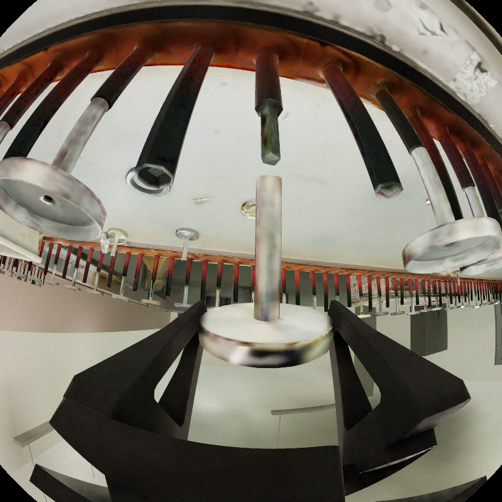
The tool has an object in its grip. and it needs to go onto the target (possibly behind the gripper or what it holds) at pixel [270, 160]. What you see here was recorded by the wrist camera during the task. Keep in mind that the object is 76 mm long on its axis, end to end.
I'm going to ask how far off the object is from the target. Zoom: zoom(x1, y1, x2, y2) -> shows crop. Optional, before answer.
zoom(210, 110, 340, 240)
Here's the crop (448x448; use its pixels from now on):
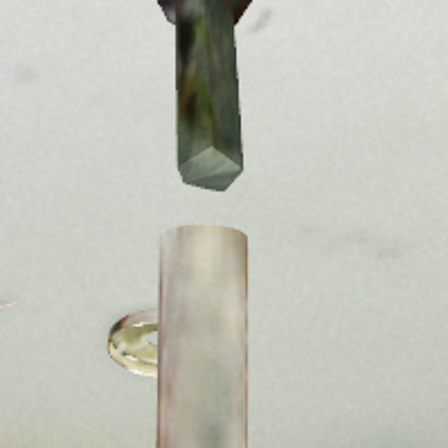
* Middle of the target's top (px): (209, 174)
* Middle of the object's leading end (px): (203, 238)
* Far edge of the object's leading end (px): (203, 250)
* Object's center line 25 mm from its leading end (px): (202, 415)
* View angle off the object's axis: 72°
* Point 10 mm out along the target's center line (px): (209, 232)
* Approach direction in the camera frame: [0.05, -0.95, 0.32]
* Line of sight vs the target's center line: 48°
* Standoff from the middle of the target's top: 4 mm
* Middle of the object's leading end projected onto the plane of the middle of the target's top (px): (203, 215)
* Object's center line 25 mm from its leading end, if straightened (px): (199, 398)
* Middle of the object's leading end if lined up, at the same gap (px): (209, 197)

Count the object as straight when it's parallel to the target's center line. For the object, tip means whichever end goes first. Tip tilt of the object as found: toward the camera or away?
As found, the tip is tilted 20° toward the camera.

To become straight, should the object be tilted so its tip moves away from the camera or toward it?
It should be tilted so its tip moves away from the camera.

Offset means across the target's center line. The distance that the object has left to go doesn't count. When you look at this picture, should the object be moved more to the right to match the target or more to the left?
right

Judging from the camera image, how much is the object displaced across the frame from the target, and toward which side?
1 mm toward the left

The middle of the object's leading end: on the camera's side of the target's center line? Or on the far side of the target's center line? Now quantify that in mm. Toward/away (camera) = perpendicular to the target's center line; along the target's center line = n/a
Far side, 9 mm

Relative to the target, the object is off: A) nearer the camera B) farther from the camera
B

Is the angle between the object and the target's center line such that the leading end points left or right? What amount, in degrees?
Left, 1°
